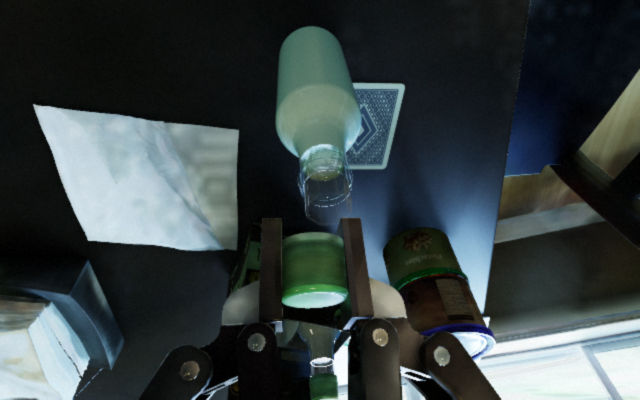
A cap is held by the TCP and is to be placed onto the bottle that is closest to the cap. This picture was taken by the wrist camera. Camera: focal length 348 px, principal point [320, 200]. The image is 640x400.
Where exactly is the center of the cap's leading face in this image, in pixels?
[311, 245]
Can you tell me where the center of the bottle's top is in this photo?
[328, 209]
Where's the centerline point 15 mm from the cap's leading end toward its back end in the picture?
[313, 284]
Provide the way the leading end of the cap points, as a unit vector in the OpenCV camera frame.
[-0.06, -0.86, 0.50]
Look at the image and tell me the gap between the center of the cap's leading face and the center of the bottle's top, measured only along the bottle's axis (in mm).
18.6
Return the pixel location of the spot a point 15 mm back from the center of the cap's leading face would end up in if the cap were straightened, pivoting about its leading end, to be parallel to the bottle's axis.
[313, 279]
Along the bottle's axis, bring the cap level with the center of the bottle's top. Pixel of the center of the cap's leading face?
[309, 210]
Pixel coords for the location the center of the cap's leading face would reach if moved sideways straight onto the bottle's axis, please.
[332, 244]
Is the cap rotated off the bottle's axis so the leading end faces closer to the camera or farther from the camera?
Closer
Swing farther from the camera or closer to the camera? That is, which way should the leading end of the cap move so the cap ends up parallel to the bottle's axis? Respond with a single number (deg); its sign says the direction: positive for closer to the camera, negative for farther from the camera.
-16
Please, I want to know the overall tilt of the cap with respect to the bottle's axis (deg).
16
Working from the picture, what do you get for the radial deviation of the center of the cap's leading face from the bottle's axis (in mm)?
8.1
